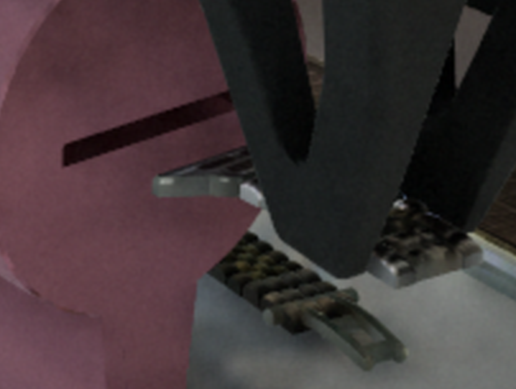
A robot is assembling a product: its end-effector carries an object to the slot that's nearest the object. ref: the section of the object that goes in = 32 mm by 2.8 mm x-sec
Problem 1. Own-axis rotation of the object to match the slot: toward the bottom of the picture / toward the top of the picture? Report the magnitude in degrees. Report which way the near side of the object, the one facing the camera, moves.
1° down
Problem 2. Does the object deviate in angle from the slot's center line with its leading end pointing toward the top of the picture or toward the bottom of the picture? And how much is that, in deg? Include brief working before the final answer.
Leading end at (242, 153)
30 mm back along its center line: (409, 236)
If it were straight, that would be at (407, 233)
The difference has a component of 1.8 px toward the bottom of the picture
At about 8.01 px/mm, that's 1.8 / 8.01 = 0.2 mm
Its tail end leans asin(0.2 / 30) = 0° that way
Answer: 0°
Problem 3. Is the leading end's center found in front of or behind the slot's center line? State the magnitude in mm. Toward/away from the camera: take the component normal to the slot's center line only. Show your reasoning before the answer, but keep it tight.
Leading end at (242, 153), slot at (154, 125)
Gap along the axis ≈ 16.7 mm
Pushed straight in, it lands at (161, 113)
Its miss has a component of 0.5 px away from the viewer
Scale that way ≈ 4.97 px/mm
Offset = 0.5 / 4.97 = 0.1 mm
Answer: 0.1 mm behind
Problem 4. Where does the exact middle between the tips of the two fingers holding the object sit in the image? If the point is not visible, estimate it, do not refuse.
(375, 238)
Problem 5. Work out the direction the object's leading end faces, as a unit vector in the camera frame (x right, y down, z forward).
[-0.52, -0.34, 0.78]
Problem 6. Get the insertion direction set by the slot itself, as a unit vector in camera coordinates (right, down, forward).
[-0.51, -0.32, 0.80]
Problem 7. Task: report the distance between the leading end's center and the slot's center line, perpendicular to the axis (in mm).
2.0
